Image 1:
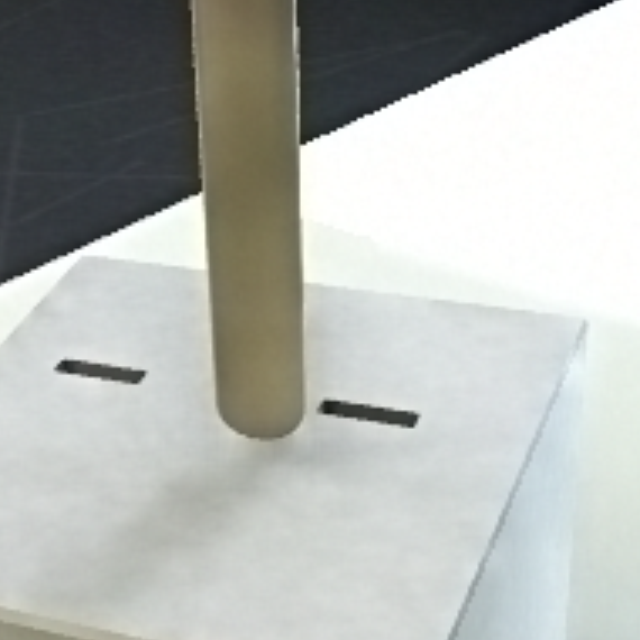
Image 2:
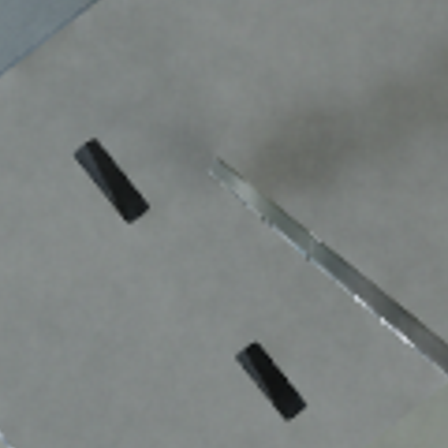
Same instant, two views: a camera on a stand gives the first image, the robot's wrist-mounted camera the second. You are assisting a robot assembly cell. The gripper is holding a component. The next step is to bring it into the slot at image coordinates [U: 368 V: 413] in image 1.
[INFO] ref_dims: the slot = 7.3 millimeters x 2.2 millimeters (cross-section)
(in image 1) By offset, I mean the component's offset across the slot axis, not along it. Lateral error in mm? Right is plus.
-7.5 mm
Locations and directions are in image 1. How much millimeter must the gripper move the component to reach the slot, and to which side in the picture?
7.5 mm to the right
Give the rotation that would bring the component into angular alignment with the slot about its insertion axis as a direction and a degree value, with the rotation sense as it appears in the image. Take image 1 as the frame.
clockwise 9.6 deg
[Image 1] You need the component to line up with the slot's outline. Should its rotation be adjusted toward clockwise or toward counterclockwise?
It should be adjusted toward clockwise.
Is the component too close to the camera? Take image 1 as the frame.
Yes.
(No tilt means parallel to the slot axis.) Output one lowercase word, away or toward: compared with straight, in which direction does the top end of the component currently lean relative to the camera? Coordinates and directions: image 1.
toward
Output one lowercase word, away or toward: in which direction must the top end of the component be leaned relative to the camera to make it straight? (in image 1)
away
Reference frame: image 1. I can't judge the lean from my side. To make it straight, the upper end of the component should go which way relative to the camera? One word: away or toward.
away
